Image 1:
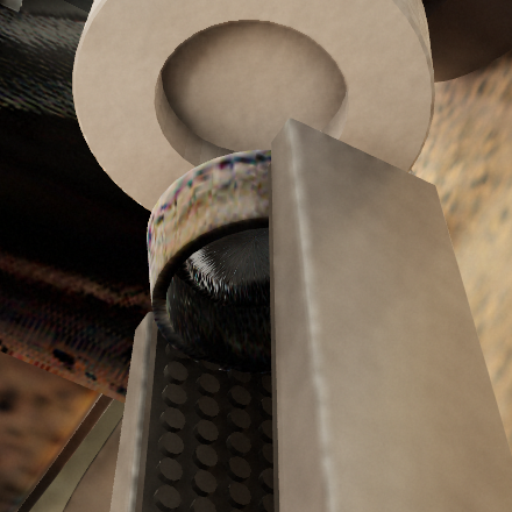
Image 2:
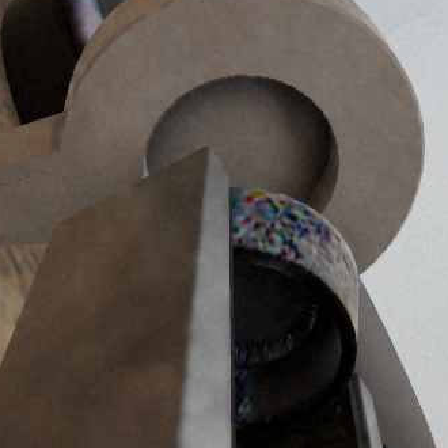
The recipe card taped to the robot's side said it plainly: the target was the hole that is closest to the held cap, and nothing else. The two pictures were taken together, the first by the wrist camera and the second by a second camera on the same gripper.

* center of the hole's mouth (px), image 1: (250, 105)
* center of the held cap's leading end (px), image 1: (253, 225)
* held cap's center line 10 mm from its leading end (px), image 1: (261, 279)
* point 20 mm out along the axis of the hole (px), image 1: (241, 182)
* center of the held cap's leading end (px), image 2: (244, 278)
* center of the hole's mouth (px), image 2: (241, 169)
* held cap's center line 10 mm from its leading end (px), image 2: (236, 328)
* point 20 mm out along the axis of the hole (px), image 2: (251, 232)
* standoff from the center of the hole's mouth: 29.0 mm
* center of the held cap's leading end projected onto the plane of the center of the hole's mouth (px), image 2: (230, 180)
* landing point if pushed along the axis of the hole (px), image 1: (264, 108)
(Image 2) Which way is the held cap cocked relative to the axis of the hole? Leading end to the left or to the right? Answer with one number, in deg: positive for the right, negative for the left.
11
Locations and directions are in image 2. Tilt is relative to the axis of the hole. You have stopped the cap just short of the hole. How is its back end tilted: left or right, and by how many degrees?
Left, 11°
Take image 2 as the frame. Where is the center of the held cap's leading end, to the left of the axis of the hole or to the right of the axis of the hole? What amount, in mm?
left, 1.8 mm
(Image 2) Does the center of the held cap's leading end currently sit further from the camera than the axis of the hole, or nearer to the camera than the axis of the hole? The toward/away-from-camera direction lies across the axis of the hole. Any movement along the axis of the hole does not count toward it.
further
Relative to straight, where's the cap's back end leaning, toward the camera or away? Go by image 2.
It's leaning away from the camera.
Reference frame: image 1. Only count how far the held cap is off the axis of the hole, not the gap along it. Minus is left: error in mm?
2.3 mm
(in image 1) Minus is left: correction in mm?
-2.3 mm
